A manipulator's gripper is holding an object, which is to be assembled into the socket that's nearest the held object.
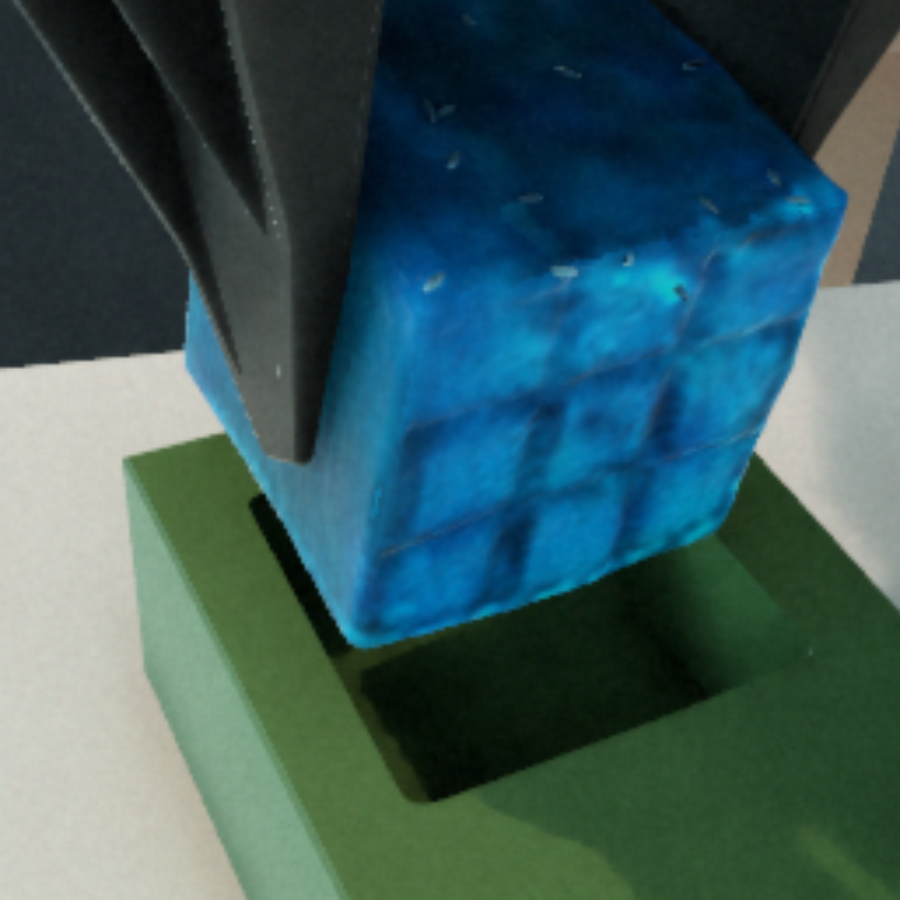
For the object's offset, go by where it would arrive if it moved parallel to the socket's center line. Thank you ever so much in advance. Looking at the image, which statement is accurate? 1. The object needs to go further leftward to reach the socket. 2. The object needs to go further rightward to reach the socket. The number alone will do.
2
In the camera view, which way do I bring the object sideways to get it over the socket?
To the right
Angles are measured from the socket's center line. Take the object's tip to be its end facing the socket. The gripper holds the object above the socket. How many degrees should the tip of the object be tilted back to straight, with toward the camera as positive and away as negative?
+4°
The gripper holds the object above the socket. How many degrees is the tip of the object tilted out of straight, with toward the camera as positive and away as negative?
-4°
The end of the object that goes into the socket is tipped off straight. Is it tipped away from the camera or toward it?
away
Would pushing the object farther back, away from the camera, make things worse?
Yes
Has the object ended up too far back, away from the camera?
Yes
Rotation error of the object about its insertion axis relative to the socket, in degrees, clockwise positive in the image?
-3
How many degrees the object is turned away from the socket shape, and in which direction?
3° counterclockwise
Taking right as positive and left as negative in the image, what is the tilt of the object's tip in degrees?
-6°
